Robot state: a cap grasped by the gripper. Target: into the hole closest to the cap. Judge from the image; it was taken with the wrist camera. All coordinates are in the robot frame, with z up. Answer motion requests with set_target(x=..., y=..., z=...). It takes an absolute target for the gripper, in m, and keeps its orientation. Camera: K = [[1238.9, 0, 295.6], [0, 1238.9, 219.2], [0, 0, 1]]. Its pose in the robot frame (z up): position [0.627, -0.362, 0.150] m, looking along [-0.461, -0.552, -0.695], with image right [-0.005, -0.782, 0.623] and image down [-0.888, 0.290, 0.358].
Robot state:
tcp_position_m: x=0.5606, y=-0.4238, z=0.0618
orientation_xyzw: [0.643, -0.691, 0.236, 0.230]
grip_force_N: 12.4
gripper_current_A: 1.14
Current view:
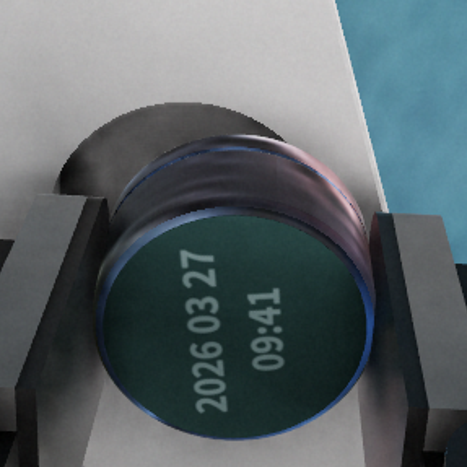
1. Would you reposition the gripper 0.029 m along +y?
set_target(x=0.5606, y=-0.3948, z=0.0618)
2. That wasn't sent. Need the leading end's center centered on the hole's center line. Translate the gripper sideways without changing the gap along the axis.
set_target(x=0.5626, y=-0.4194, z=0.0586)
